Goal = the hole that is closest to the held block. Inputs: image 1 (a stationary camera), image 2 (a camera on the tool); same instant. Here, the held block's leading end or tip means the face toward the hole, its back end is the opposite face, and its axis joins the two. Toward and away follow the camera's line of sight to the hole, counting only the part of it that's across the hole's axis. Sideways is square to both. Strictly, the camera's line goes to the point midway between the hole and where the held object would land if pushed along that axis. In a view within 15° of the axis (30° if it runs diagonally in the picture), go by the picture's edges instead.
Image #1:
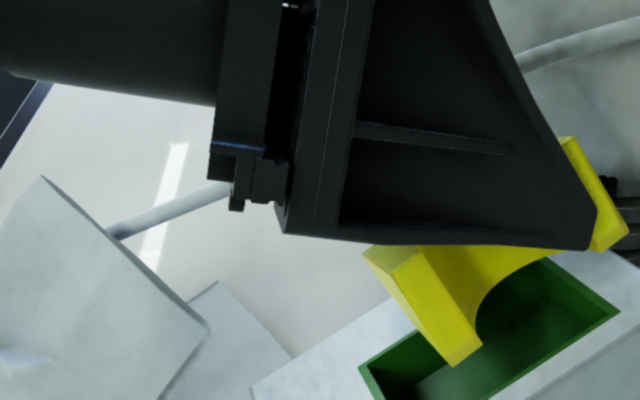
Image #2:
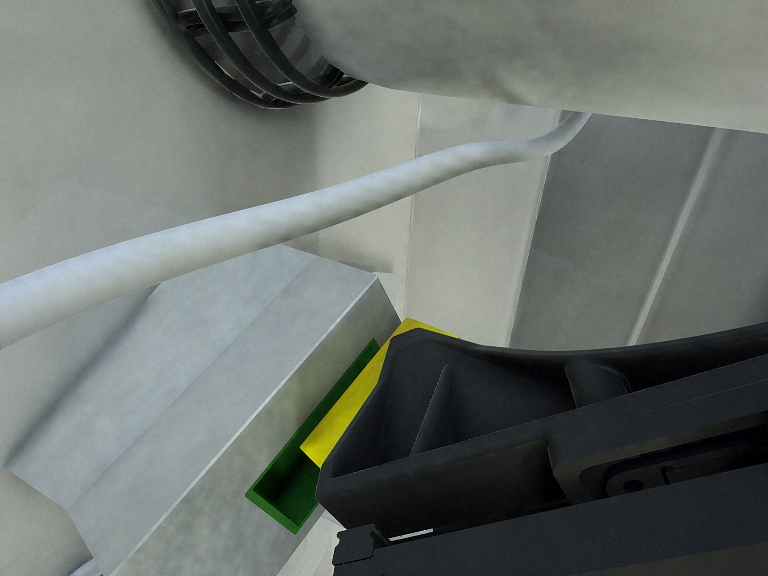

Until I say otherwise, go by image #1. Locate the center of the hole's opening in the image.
(478, 341)
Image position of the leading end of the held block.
(513, 283)
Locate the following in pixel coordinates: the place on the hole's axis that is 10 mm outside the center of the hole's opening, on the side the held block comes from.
(467, 319)
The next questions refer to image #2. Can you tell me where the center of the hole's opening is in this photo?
(335, 435)
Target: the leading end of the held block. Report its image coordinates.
(377, 403)
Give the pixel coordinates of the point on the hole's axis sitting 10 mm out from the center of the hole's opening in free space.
(352, 447)
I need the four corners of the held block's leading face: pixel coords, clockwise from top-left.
(405, 317), (444, 366), (348, 492), (297, 447)
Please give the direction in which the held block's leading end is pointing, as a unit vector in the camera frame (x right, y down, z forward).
[-0.56, -0.11, 0.82]
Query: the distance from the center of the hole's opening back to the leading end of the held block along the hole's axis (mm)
8.9
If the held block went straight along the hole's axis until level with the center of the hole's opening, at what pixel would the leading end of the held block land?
(361, 394)
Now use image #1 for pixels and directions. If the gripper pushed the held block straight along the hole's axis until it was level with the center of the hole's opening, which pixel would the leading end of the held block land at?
(521, 303)
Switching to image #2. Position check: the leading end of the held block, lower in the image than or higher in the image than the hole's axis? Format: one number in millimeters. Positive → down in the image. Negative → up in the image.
-18.1
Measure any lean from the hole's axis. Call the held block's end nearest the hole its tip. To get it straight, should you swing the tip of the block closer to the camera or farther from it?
closer
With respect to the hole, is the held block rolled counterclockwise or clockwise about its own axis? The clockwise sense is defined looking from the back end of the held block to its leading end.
counterclockwise
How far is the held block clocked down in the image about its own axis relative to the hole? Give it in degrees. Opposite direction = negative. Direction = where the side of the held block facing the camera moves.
2
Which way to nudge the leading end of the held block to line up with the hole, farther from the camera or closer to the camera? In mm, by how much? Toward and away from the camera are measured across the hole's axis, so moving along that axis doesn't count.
1.0 mm closer
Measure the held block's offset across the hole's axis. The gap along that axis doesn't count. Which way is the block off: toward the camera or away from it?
Away from the camera, 1.0 mm.
